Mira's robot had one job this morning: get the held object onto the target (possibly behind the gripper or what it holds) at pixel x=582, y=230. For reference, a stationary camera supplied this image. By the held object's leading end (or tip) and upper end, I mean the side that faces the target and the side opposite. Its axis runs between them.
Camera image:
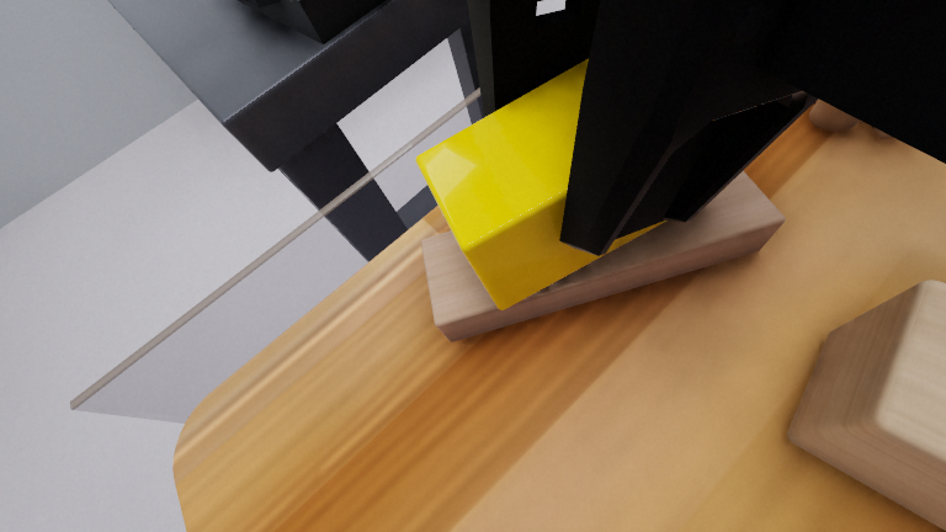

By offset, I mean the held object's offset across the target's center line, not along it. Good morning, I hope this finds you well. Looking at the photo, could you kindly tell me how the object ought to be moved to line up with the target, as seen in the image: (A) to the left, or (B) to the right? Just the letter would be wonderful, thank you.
B
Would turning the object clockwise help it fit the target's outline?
Yes.
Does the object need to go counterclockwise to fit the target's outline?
No
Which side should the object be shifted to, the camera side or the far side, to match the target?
The camera side, 3.6 mm.
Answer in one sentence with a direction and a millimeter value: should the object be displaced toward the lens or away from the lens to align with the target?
It should be displaced 3.6 mm toward the lens.
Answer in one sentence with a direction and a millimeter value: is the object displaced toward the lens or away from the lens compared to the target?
It is displaced 3.6 mm away from the lens.
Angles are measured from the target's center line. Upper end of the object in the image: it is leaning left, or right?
left
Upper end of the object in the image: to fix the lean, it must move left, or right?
right
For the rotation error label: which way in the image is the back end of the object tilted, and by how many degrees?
Left, 4°
